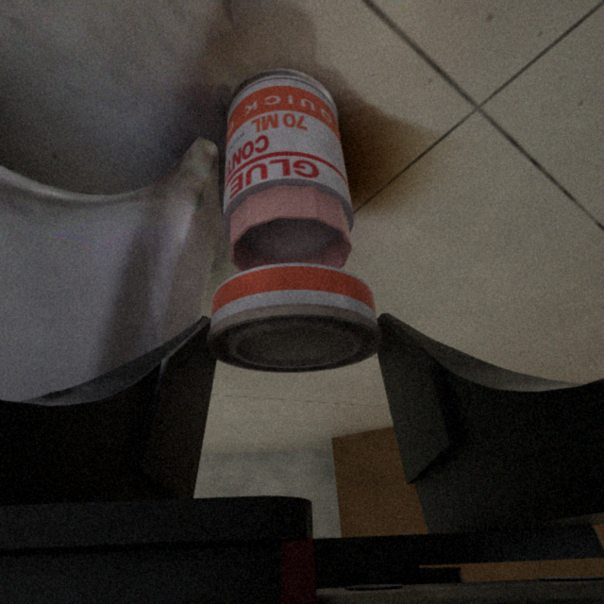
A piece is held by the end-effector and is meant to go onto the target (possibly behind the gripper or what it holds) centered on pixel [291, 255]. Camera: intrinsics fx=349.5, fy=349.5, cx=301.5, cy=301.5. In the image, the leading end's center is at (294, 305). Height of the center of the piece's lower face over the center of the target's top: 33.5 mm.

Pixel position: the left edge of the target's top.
(230, 259)
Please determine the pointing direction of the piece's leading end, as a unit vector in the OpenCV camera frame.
[-0.04, -0.90, 0.44]
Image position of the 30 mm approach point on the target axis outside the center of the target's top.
(294, 309)
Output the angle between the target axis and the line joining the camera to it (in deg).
56°
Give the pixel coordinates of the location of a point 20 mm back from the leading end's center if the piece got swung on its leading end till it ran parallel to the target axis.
(297, 349)
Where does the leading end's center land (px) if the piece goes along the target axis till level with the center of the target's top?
(290, 242)
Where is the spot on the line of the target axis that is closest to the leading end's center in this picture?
(295, 316)
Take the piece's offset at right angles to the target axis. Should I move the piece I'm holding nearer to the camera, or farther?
I should move it farther.
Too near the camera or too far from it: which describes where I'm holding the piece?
Too near the camera.
